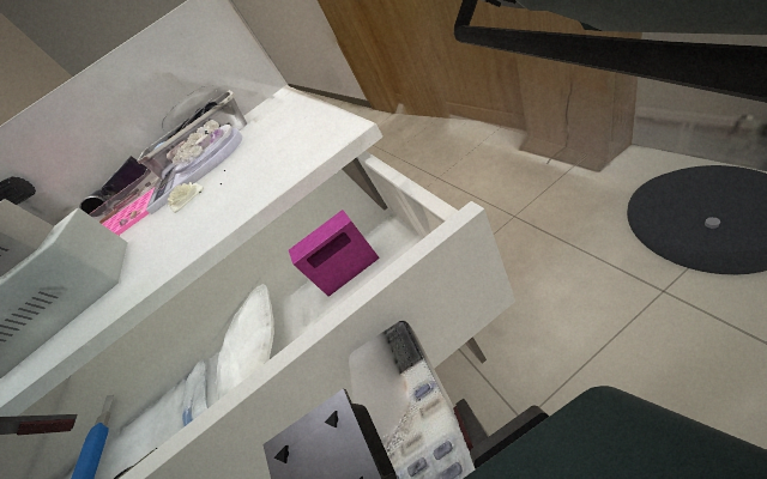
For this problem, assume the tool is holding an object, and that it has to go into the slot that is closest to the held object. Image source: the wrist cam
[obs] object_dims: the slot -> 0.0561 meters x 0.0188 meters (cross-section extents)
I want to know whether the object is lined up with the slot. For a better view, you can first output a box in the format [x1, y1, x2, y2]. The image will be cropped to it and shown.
[190, 89, 580, 479]
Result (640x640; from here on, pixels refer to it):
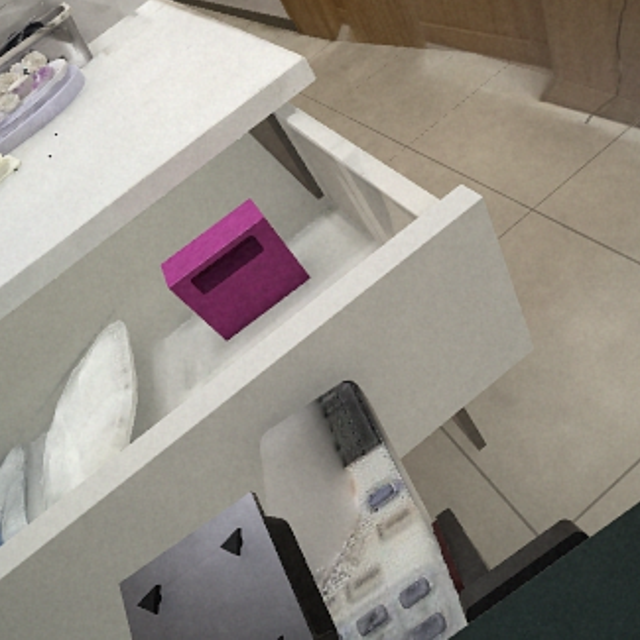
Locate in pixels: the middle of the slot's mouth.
(227, 264)
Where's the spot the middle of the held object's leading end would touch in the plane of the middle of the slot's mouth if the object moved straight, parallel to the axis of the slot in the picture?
(226, 253)
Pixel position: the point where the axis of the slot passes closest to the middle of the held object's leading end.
(312, 428)
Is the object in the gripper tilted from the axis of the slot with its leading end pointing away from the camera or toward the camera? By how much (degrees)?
18° away
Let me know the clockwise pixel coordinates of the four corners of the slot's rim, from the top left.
(188, 280), (251, 233), (265, 249), (204, 295)
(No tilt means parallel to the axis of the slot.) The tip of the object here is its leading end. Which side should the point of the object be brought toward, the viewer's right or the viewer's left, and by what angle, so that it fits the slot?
The viewer's left, 7°
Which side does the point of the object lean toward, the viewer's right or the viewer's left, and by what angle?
The viewer's right, 7°
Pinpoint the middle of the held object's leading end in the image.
(312, 415)
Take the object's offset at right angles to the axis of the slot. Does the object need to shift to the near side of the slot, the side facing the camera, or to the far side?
far
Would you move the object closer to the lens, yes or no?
No
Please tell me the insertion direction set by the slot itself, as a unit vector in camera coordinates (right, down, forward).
[-0.41, -0.49, 0.77]
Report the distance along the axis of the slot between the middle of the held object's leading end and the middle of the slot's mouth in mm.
155.2 mm
